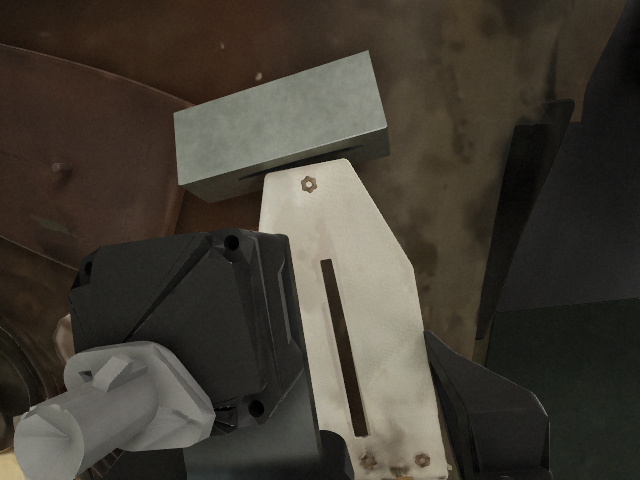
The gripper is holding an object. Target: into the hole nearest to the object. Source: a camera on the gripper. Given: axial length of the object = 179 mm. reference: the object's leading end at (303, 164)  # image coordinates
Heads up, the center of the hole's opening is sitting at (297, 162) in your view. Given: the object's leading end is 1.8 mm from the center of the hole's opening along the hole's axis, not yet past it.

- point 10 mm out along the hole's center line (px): (301, 182)
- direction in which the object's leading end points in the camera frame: [-0.21, -0.97, -0.11]
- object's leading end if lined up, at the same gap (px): (298, 165)
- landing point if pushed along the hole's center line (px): (302, 161)
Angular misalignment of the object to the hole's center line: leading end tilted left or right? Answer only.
left
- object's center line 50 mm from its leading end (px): (325, 269)
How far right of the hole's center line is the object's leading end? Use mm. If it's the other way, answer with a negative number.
2.2
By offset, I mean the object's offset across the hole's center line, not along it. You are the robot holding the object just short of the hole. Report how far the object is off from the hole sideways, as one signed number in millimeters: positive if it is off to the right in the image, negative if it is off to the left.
+2.2 mm
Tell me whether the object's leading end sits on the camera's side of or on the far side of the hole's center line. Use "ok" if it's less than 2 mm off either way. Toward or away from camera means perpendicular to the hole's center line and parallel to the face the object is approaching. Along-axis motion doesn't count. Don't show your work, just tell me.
ok
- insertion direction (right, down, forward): [-0.17, -0.95, 0.27]
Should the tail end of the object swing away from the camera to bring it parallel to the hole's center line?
no
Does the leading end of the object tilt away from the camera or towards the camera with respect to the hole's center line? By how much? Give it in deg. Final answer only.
towards, 22 degrees
